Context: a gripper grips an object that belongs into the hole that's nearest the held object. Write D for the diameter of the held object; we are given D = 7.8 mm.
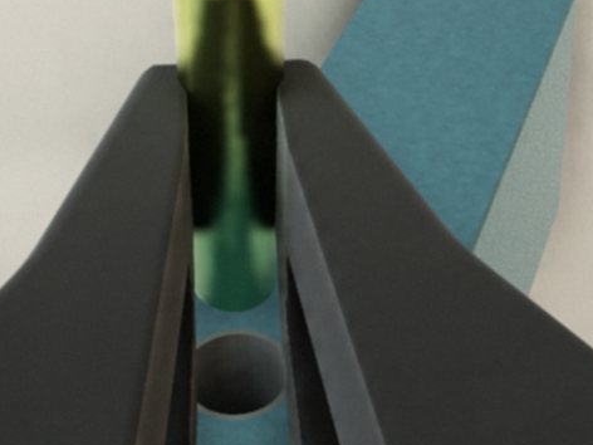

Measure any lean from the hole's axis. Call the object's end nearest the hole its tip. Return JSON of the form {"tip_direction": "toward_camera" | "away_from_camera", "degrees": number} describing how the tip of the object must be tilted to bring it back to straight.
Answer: {"tip_direction": "toward_camera", "degrees": 15}

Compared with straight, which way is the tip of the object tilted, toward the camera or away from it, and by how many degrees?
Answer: Away from the camera, 15°

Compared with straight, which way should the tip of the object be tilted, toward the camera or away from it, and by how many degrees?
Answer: Toward the camera, 15°
